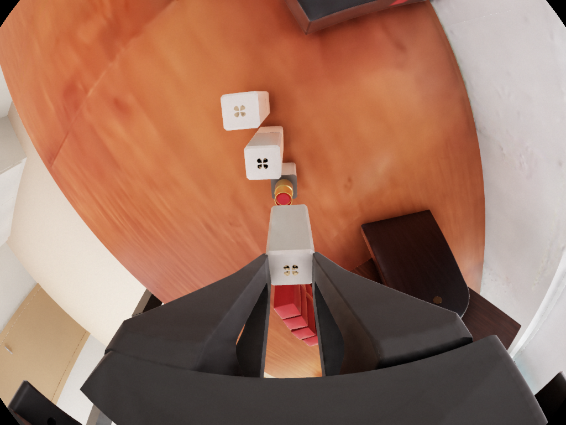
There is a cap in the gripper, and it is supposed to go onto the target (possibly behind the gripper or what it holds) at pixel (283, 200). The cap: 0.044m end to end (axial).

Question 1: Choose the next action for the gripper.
Shift the cap 0.005 m left and 0.002 m to the far side. Then guide it straight on.
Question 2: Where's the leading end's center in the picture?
[289, 220]
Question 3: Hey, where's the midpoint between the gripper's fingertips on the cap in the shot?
[290, 264]
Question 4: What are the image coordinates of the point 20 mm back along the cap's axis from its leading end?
[290, 239]
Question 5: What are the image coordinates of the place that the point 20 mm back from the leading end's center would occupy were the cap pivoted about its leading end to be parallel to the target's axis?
[290, 240]
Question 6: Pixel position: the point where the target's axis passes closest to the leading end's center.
[282, 223]
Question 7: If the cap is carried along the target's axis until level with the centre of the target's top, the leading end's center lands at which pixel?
[289, 197]
